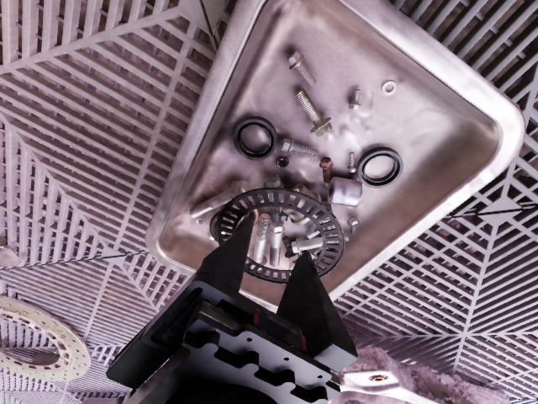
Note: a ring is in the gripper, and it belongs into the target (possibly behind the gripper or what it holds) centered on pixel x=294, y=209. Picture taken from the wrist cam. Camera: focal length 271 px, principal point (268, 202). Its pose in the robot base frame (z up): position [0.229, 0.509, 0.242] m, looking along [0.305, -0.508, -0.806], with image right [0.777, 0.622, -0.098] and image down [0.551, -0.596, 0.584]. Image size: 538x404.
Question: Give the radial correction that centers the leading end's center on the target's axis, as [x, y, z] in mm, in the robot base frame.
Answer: [1.2, 16.3, 0.0]

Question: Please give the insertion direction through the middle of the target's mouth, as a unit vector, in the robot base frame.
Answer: [0.00, 0.00, -1.00]

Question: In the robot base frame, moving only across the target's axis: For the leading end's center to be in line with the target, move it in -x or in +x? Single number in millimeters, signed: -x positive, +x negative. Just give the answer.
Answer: -1.2

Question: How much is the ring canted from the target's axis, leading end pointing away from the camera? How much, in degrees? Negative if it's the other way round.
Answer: -1

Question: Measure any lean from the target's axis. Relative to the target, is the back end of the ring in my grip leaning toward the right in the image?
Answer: No

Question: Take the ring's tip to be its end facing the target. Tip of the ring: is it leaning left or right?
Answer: Right.

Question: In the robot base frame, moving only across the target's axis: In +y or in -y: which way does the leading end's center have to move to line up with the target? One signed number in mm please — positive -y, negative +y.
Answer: -16.3

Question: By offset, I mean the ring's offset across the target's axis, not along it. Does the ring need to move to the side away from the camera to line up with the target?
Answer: No

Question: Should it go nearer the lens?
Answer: Yes
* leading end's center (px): (278, 240)
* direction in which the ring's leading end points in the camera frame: [0.18, -0.59, 0.79]
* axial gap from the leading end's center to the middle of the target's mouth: 23.2 mm
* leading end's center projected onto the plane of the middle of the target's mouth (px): (280, 220)
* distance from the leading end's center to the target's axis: 16.3 mm
